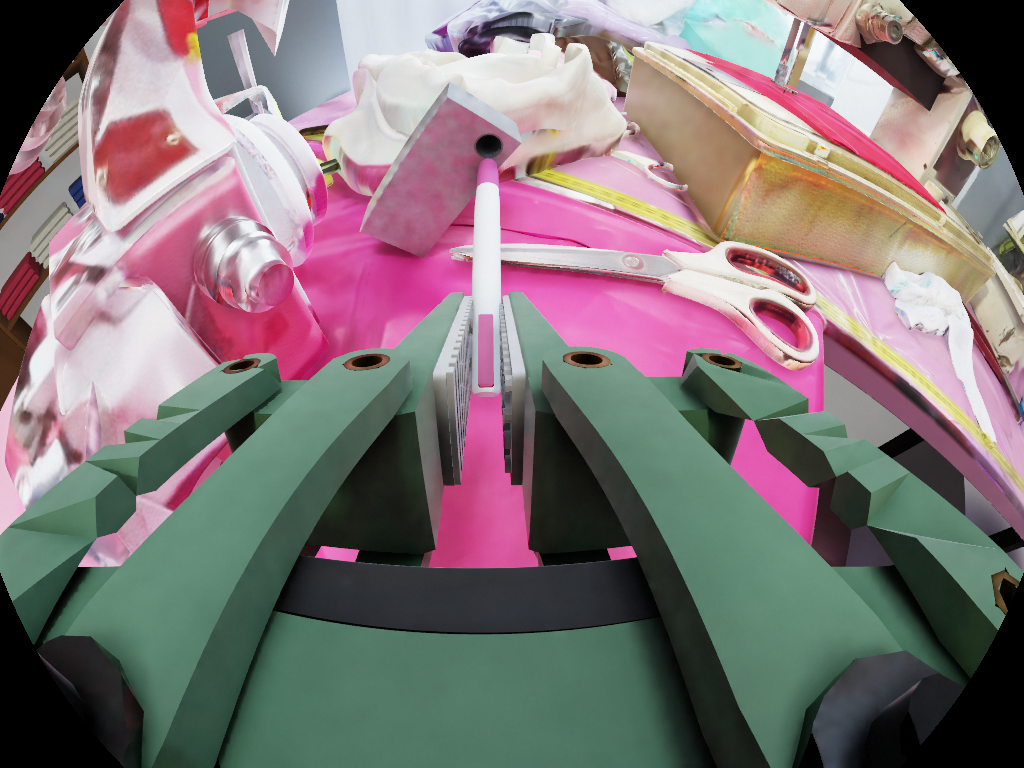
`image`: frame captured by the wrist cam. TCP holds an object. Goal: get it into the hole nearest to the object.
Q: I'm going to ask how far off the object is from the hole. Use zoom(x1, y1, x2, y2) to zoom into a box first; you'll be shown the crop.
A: zoom(420, 110, 540, 230)
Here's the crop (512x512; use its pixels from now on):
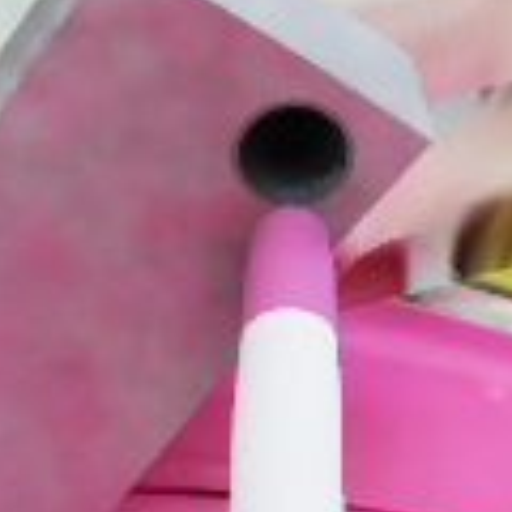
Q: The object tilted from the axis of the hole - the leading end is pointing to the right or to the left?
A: right
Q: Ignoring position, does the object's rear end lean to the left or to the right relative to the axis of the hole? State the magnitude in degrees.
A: left, 5 deg
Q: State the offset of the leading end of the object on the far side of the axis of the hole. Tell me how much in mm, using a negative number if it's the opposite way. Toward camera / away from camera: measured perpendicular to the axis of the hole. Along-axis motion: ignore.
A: 7.1
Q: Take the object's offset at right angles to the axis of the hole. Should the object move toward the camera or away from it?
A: toward
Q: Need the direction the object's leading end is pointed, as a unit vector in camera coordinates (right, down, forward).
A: [-0.02, -0.96, 0.26]
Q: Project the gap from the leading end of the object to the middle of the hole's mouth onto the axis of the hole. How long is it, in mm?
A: 0.6 mm
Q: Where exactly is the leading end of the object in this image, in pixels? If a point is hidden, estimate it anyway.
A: x=290, y=221
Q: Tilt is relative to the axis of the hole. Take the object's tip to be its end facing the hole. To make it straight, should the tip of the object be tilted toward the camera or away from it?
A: The tip should be tilted 14° away from the camera.
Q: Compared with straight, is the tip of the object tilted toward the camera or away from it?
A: The tip is tilted 14° toward the camera.
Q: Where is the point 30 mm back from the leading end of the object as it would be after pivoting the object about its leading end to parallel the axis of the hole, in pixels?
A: x=307, y=383
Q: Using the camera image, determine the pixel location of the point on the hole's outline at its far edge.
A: x=298, y=199
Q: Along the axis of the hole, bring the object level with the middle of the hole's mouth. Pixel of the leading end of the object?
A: x=290, y=218
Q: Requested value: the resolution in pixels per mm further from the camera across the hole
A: 9.2
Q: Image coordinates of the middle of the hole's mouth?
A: x=293, y=153
